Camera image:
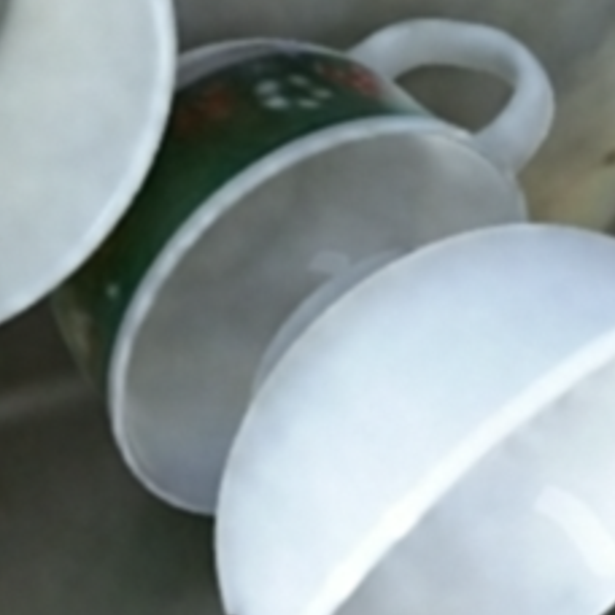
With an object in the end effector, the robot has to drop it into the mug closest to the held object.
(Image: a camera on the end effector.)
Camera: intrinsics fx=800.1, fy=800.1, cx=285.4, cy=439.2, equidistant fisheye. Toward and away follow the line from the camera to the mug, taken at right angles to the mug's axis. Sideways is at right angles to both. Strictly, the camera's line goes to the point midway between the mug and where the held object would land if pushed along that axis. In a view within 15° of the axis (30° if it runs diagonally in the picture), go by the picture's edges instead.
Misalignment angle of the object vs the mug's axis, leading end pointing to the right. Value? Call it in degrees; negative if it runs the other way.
-1
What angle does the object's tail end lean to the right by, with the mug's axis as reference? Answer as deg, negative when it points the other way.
1
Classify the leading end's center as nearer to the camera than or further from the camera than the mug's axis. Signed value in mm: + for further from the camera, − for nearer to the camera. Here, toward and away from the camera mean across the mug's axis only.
-6.0
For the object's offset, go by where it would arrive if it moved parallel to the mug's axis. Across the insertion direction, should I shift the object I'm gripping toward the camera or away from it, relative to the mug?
I should shift it away from the camera.
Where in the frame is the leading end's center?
[369, 363]
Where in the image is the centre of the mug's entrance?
[346, 347]
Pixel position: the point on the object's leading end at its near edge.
[308, 293]
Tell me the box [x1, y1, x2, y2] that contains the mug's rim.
[126, 134, 525, 511]
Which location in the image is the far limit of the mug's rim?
[422, 433]
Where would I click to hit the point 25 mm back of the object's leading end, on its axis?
[434, 434]
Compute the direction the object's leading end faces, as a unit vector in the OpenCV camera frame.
[-0.49, -0.65, 0.58]
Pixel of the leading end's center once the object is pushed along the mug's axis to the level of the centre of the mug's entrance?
[341, 331]
